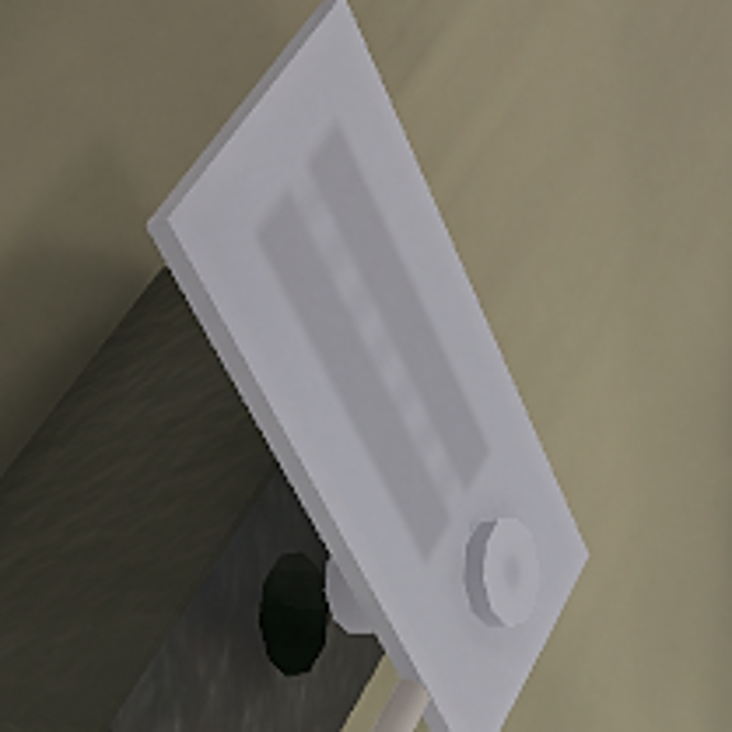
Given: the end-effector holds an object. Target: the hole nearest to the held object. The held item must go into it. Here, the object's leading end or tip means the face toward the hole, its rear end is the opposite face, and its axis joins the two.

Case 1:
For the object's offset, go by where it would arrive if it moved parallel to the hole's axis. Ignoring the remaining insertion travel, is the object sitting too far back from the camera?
Yes.

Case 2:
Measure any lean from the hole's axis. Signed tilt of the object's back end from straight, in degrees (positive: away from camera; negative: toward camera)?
-3°

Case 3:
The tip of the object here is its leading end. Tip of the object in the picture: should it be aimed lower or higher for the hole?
higher

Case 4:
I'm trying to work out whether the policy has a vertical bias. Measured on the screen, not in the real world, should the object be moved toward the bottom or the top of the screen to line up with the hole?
Bottom

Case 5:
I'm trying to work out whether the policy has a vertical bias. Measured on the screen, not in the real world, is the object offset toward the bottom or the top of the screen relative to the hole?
Top
